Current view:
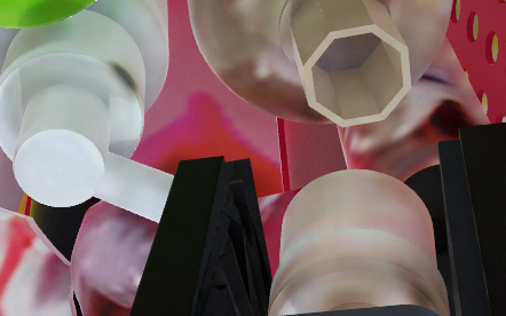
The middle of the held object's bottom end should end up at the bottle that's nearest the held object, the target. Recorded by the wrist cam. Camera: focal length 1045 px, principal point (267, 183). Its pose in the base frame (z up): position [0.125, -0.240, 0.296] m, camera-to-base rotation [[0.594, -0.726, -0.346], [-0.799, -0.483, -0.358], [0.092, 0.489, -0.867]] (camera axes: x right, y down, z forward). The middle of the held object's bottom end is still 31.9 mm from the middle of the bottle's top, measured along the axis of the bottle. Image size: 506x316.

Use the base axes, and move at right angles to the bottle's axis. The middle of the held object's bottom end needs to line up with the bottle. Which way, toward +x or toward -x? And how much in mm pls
13.1 mm +x
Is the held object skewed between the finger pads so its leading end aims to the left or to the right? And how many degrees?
1° right
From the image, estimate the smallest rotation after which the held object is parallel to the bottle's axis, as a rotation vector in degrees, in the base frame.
[8, 7, 0]
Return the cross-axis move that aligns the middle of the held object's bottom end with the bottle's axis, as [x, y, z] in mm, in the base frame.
[13.1, 3.5, 0.0]
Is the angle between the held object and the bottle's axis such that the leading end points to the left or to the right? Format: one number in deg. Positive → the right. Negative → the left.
+10
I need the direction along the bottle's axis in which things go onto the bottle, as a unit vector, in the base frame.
[0.00, 0.00, -1.00]
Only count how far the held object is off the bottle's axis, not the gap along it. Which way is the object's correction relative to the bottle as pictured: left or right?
Right
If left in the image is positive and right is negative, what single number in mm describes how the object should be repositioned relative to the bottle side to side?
-9.0 mm
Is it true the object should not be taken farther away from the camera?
Yes
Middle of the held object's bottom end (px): (357, 235)
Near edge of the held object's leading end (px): (334, 171)
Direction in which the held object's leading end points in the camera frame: [0.10, -0.49, 0.86]
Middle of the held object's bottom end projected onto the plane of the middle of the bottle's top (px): (328, 142)
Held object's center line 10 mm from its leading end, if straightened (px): (368, 271)
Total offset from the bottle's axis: 13.5 mm
